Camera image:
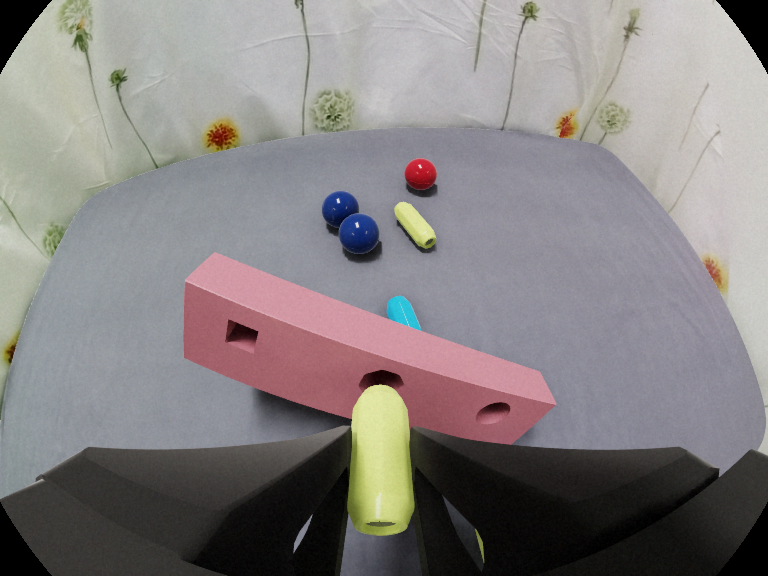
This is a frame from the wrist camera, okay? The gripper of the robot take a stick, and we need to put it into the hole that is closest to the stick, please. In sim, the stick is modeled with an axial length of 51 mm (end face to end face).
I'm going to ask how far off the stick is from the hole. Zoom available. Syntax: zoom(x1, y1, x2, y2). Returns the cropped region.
zoom(220, 276, 520, 576)
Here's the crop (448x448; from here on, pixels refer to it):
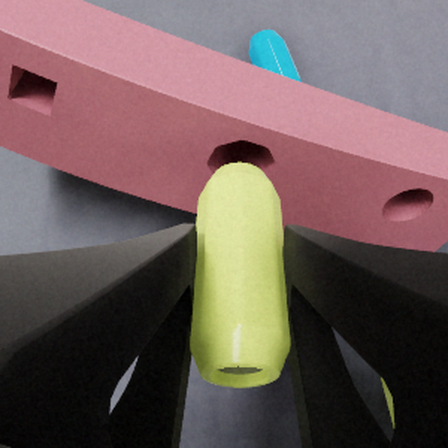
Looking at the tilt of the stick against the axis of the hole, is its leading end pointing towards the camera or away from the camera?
away
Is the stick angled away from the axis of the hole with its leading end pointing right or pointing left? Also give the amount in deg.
0 deg
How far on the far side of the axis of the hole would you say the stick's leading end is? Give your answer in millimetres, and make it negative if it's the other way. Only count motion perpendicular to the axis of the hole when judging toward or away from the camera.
-11.0
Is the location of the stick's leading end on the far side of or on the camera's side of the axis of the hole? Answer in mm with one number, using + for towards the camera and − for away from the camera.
11.0
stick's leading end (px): (239, 181)
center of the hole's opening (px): (241, 164)
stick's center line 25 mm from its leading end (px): (239, 262)
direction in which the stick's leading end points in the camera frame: [-0.01, -0.40, 0.91]
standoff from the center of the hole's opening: 15.8 mm
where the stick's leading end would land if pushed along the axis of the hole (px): (239, 137)
